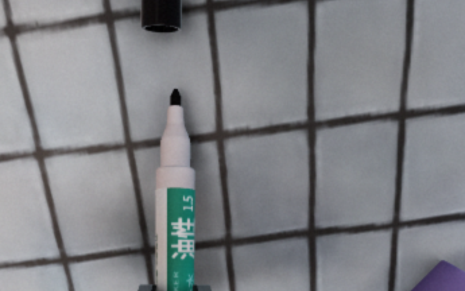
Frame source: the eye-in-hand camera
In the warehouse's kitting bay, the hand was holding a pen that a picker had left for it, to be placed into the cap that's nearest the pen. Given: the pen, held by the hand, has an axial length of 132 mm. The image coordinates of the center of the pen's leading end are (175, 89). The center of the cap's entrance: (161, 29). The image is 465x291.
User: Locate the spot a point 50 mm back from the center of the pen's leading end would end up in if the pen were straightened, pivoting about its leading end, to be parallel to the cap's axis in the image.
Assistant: (174, 214)

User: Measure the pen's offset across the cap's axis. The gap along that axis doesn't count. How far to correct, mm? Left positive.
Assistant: 5.5 mm

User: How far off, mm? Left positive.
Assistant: -5.5 mm

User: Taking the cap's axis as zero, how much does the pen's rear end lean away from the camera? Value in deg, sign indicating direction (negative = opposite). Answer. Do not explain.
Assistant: -18.8

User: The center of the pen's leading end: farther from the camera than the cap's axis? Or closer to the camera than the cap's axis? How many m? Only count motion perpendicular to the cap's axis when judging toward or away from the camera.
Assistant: Unclear from this view: somewhere between 0.0050 m closer and 0.0060 m farther. A closer look or another angle would help.

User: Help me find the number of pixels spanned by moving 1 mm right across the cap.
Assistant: 2.7

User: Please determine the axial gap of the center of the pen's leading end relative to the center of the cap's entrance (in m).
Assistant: 0.0203 m

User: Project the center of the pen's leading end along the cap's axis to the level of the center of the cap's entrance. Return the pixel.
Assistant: (176, 30)
